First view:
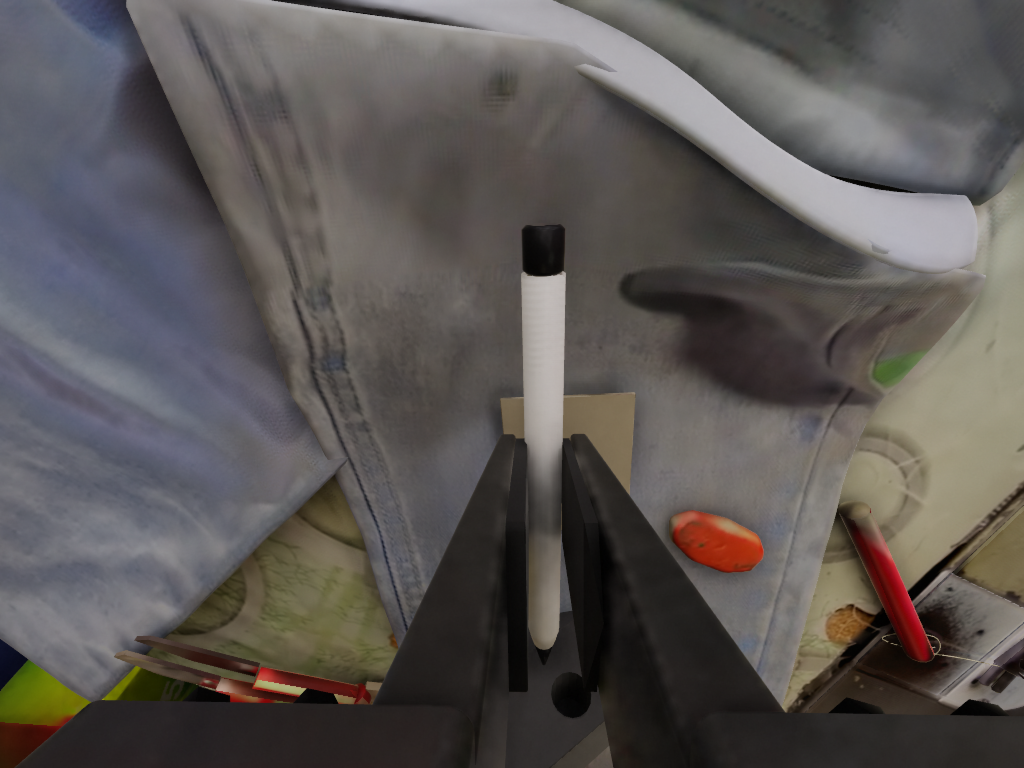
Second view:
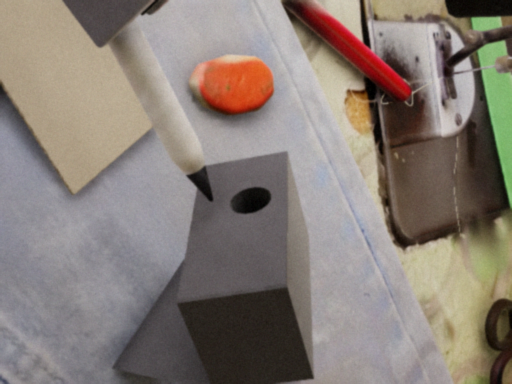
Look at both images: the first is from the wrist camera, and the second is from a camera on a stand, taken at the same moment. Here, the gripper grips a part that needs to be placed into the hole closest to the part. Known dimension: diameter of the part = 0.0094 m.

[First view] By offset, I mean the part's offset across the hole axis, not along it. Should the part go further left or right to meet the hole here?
right
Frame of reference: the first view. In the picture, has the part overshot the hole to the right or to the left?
It has overshot to the left.
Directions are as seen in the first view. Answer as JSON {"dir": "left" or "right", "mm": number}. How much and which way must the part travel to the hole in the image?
{"dir": "right", "mm": 9.1}
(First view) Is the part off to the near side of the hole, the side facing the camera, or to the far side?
far
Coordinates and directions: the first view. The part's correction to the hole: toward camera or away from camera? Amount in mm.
Toward camera, 5.9 mm.
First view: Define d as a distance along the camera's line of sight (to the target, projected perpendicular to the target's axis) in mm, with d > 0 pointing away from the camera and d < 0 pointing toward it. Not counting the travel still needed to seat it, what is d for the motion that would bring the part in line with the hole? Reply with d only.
-5.9
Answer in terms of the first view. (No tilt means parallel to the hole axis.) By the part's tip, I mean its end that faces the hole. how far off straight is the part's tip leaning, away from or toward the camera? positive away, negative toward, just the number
-13°
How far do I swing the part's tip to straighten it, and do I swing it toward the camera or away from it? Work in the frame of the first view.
13°, away from the camera
